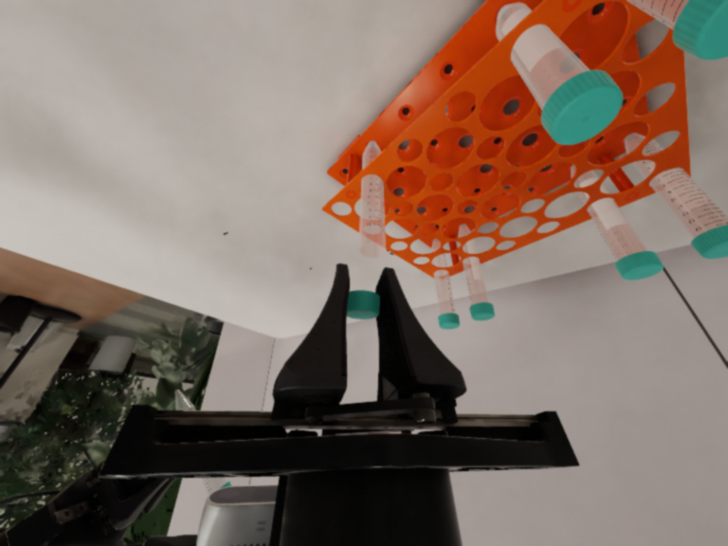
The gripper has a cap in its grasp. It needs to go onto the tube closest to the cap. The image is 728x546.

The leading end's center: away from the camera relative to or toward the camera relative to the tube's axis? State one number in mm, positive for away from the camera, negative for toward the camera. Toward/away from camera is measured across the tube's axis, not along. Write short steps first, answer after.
Leading end at [361, 297], tube at [372, 250]
Gap along the axis ≈ 29.6 mm
Pushed straight on, it lands at [363, 255]
Its miss has a component of 4.9 px away from the camera
Scale that way ≈ 0.94 px/mm
Offset = 4.9 / 0.94 = 5.2 mm
Answer: +5.2

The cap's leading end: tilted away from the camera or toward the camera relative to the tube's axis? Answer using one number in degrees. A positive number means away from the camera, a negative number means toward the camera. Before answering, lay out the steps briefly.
If it were straight, the cap would be seen about 64° from end-on
It's seen about 69° from end-on
Its rear end leans 69 - 64 = 5° away from the camera, so its leading end points toward the camera
Answer: -5

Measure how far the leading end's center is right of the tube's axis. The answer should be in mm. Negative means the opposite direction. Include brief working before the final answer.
Leading end at [361, 297], tube at [372, 250]
Gap along the axis ≈ 29.6 mm
Pushed straight on, it lands at [363, 255]
Its miss has a component of 8.5 px left
Scale that way ≈ 1.59 px/mm
Offset = 8.5 / 1.59 = 5.3 mm
Answer: -5.3

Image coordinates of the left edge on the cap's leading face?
[343, 296]

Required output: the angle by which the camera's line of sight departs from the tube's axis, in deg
53°

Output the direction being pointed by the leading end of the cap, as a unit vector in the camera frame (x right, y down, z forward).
[0.03, -0.90, 0.44]

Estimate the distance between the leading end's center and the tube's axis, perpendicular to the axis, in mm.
7.5 mm
